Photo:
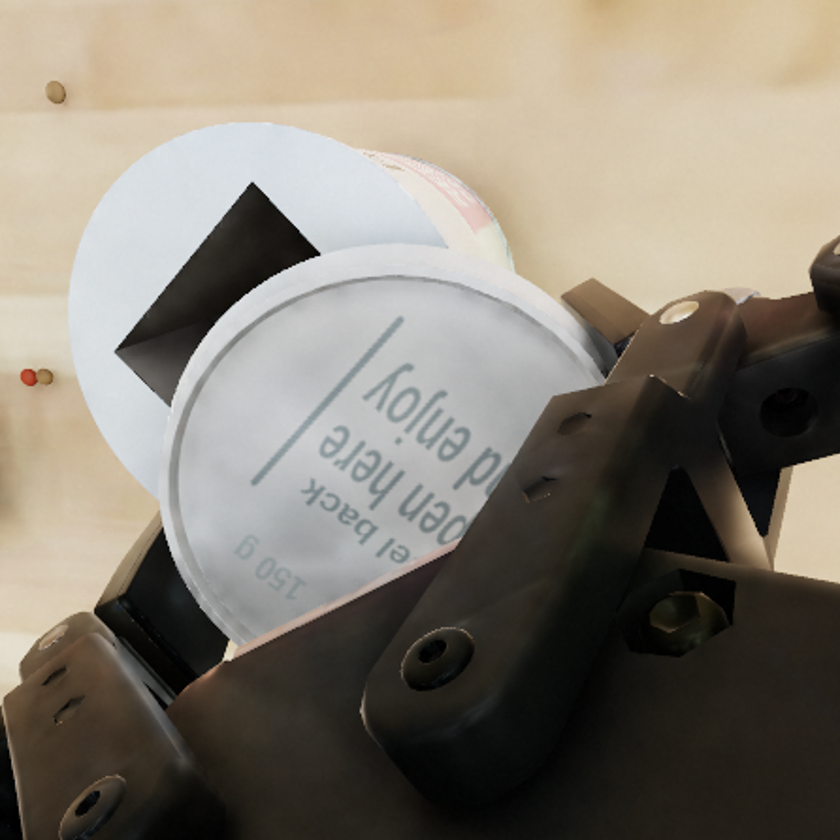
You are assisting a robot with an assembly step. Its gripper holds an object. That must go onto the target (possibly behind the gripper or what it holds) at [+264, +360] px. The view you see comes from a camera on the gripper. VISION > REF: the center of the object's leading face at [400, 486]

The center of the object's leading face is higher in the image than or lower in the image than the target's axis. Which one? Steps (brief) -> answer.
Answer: Leading end at [400, 486], target at [264, 360]
Gap along the axis ≈ 7.3 mm
Pushed straight on, it lands at [408, 471]
Its miss has a component of 104.1 px down in the image
Scale that way ≈ 5.4 px/mm
Offset = 104.1 / 5.4 = 19.3 mm
Answer: lower
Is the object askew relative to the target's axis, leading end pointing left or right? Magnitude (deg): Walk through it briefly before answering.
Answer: Leading end at [400, 486]
10 mm back along its center line: [398, 510]
If it were straight, that would be at [387, 510]
The difference has a component of 11.4 px right
At about 6.22 px/mm, that's 11.4 / 6.22 = 1.8 mm
Its tail end leans asin(1.8 / 10) = 10° that way, so its leading end points left
Answer: left, 10°
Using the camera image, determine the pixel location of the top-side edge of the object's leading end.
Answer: [396, 243]
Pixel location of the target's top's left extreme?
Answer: [67, 353]
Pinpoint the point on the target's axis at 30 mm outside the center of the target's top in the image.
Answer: [180, 406]
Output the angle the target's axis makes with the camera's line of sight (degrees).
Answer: 26°
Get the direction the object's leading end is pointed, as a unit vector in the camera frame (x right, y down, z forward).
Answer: [-0.02, -0.36, 0.93]
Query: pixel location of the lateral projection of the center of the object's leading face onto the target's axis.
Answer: [247, 369]
